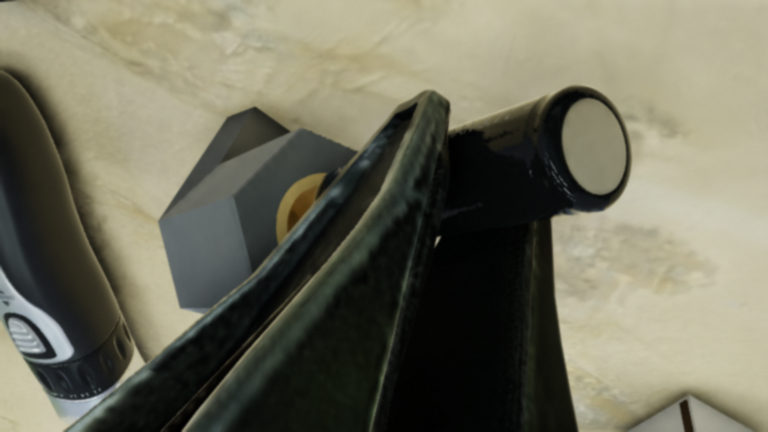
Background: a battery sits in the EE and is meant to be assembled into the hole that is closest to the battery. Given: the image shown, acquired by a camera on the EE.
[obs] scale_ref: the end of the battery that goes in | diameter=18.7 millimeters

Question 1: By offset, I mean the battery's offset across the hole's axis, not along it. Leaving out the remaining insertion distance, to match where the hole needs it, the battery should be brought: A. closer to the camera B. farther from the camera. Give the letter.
A
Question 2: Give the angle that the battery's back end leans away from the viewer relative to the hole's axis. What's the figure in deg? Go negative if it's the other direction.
-1
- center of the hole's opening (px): (328,230)
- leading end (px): (346,208)
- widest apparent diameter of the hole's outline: 92 px
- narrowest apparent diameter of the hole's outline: 79 px
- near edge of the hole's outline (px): (287,238)
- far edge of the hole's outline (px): (366,221)
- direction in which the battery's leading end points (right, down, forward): [-0.57, 0.11, 0.82]
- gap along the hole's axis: 1.0 mm
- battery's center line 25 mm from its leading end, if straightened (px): (416,192)
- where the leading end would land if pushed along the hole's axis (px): (344,209)
